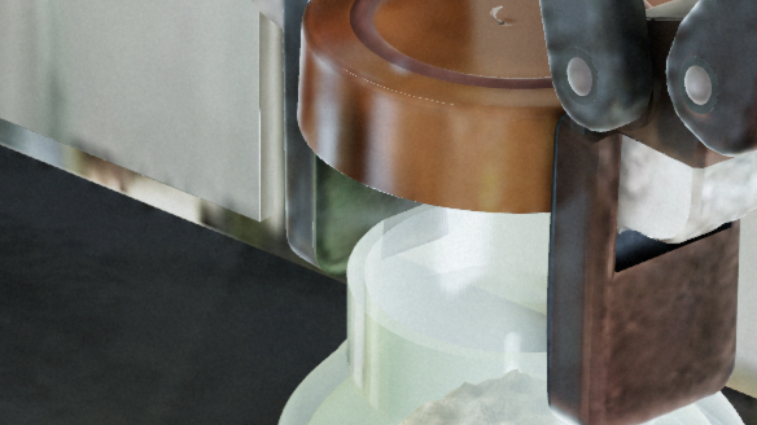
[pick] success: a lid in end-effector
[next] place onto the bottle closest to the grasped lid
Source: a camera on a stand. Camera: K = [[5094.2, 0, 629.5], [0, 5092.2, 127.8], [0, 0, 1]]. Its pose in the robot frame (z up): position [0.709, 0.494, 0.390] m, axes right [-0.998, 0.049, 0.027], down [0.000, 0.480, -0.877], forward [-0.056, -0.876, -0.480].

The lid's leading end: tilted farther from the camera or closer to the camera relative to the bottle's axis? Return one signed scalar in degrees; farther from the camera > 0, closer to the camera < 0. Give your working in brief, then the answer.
Leading end at [501, 123]
10 mm back along its center line: [505, 39]
If it were straight, that would be at [502, 42]
The difference has a component of 2.6 px farther from the camera
At about 4.29 px/mm, that's 2.6 / 4.29 = 0.6 mm
Its top leans asin(0.6 / 10) = 3° that way, so its leading end points closer to the camera
=> -3
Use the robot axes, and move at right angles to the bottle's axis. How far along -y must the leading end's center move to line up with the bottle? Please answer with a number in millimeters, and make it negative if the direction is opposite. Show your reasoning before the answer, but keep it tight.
Move right ≈ 2.2 mm, along [-1.00, 0.04, 0.00]
Move farther from the camera ≈ 3.0 mm, along [-0.04, -1.00, 0.00]
y: 2.2 × 0.04 + 3.0 × -1.0 = -2.9 mm
=> +2.9
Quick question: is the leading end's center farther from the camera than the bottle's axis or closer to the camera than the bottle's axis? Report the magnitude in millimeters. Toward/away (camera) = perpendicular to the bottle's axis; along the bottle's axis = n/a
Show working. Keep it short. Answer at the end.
Leading end at [501, 123], bottle at [519, 272]
Gap along the axis ≈ 20.6 mm
Pushed straight on, it lands at [498, 285]
Its miss has a component of 13.5 px closer to the camera
Scale that way ≈ 4.54 px/mm
Offset = 13.5 / 4.54 = 3.0 mm
=> 3.0 mm closer
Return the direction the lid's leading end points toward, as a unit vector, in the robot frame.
[0.03, 0.06, -1.00]
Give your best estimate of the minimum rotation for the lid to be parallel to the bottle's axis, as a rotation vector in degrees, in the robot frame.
[-3, 2, 0]
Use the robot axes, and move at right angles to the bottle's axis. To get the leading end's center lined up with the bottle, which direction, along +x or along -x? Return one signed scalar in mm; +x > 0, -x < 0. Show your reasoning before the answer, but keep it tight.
Move right ≈ 2.2 mm, along [-1.00, 0.04, 0.00]
Move farther from the camera ≈ 3.0 mm, along [-0.04, -1.00, 0.00]
x: 2.2 × -1.0 + 3.0 × -0.04 = -2.3 mm
=> -2.3
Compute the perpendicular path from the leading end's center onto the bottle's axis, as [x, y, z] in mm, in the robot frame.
[-2.4, -2.9, 0.0]
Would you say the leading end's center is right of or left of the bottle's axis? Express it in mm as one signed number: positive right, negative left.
-2.2
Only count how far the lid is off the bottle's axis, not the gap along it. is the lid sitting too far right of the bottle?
no
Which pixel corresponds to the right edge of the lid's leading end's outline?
[708, 132]
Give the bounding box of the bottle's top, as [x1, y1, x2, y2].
[346, 187, 691, 362]
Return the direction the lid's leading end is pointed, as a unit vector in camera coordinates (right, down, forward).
[-0.06, 0.90, 0.42]
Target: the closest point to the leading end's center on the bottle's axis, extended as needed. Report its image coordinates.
[522, 110]
